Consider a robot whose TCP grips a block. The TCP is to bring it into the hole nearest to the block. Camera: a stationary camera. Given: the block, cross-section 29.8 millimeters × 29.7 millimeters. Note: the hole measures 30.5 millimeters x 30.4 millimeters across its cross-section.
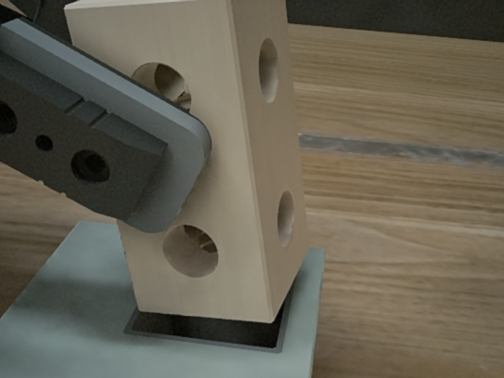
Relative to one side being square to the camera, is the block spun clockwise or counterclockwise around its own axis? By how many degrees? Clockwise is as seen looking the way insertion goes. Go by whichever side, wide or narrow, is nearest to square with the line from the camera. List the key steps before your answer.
Across its bottom, its midline runs from (168, 274) to (293, 283)
Square to the camera, that would run from (161, 290) to (294, 267)
So it's rolled about 25° clockwise
Answer: Clockwise, 25°
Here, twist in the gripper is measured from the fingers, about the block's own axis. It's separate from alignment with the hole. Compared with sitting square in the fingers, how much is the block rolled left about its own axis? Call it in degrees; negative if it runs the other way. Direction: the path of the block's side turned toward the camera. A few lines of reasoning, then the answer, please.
Across its bottom, its midline runs from (168, 274) to (293, 283)
Square in the fingers, that would run from (165, 279) to (295, 278)
So it's rolled about 7° left
Answer: 7
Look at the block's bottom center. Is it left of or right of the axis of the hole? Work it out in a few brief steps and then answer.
Bottom at (228, 279), hole at (217, 295)
Gap along the axis ≈ 5.3 mm
Pushed straight in, it lands at (228, 298)
Its miss has a component of 10.5 px right
Scale that way ≈ 4.46 px/mm
Offset = 10.5 / 4.46 = 2.4 mm
Answer: Right
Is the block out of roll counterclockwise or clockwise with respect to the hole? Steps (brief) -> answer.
Across its bottom, its midline runs from (168, 274) to (293, 283)
Matched to the hole, that would run from (164, 280) to (295, 277)
So it's rolled about 9° clockwise
Answer: Clockwise
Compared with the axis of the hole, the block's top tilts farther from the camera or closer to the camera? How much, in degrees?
Farther, 4°
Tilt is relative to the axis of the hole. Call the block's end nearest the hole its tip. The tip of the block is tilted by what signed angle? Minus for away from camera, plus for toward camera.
+4°
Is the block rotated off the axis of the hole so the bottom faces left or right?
Right
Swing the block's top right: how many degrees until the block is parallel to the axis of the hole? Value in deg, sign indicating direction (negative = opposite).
9
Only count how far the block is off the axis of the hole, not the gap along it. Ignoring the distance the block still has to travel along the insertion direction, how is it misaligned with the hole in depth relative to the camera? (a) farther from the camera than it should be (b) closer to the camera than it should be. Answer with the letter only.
b
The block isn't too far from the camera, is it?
No, it isn't.
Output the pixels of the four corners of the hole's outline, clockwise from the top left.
(170, 252), (292, 266), (275, 348), (130, 330)
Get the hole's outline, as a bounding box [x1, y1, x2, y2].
[130, 252, 292, 348]
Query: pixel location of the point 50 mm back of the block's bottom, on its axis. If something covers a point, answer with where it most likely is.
(190, 51)
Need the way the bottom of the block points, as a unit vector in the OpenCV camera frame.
[0.10, 0.89, 0.45]
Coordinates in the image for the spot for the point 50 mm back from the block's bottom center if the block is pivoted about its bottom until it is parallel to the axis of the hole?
(233, 53)
